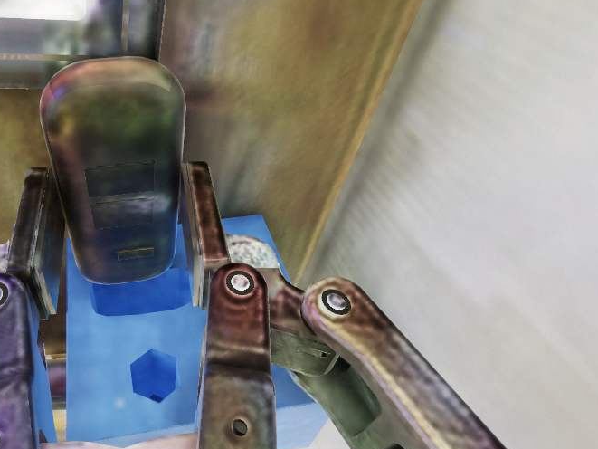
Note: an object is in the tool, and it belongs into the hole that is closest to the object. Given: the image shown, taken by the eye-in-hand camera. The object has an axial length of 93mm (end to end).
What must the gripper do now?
Tilt the object's tail end 6 deg away from the camera, pivoting on its leading end. Shift the object 0.0054 m right and 0.0071 m toward the camera. Then slide it straight in.
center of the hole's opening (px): (143, 292)
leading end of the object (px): (127, 273)
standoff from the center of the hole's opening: 0.0031 m
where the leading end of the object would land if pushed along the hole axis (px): (128, 277)
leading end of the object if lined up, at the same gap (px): (143, 287)
